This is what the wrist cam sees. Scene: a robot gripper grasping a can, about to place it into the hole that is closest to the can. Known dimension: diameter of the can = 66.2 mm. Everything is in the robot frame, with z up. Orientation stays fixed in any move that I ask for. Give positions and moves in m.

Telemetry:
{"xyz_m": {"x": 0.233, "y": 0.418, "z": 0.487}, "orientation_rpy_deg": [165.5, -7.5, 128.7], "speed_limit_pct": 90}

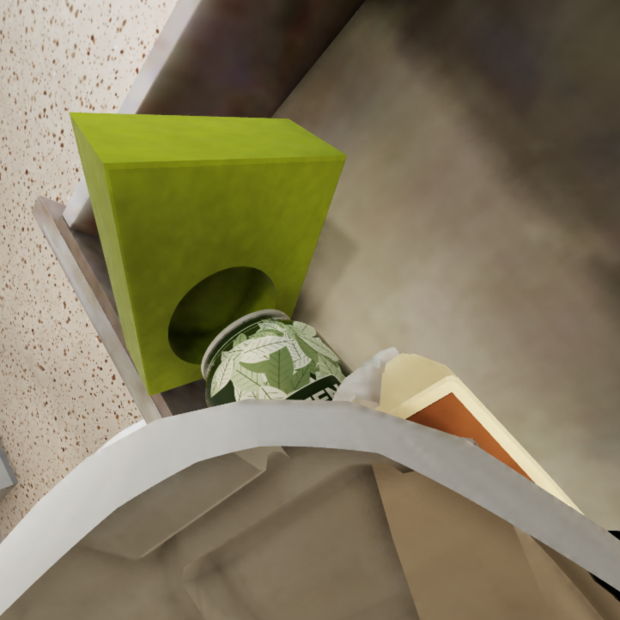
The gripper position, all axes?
{"x": 0.233, "y": 0.418, "z": 0.487}
